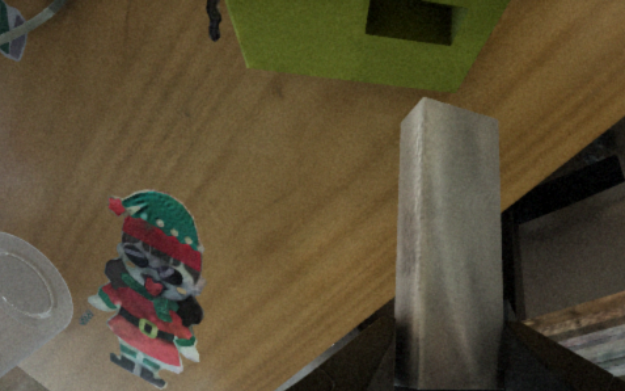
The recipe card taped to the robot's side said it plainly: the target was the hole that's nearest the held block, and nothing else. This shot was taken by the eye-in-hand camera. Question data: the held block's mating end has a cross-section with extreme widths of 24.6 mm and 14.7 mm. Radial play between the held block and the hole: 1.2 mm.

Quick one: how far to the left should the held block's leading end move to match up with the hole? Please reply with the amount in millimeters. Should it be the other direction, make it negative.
10.6
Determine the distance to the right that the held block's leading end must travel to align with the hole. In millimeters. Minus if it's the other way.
-10.6
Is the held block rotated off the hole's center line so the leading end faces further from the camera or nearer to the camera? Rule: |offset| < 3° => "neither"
further
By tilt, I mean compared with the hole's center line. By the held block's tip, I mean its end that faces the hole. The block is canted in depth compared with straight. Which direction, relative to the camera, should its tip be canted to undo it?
Toward the camera
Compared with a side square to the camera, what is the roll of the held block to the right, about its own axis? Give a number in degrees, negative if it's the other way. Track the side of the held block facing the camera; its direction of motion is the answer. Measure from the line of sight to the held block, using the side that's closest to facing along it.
30
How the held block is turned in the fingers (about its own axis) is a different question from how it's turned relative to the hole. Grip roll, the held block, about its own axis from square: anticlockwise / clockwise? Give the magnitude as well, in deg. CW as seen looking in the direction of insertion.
clockwise, 25°
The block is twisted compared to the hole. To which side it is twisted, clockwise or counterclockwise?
Clockwise
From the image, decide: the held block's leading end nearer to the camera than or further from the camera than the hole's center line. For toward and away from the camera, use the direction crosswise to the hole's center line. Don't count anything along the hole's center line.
further
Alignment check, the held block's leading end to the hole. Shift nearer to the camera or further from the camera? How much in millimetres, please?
nearer, 5.5 mm
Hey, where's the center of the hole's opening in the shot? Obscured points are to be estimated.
(414, 21)
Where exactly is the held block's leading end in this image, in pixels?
(449, 120)
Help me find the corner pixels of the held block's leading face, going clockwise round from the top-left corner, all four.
(422, 95), (499, 118), (470, 141), (400, 122)
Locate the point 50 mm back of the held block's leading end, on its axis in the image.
(448, 290)
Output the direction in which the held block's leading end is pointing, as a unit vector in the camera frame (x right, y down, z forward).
[0.03, -0.97, 0.23]
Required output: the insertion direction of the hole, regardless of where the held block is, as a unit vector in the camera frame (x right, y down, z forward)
[0.03, -0.99, 0.12]
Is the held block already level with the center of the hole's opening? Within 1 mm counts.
no
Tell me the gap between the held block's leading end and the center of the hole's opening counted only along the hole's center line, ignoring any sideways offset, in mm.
27.0 mm
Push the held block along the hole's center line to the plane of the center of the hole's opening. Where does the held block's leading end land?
(450, 34)
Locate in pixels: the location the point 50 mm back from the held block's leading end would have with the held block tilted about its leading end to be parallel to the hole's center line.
(446, 292)
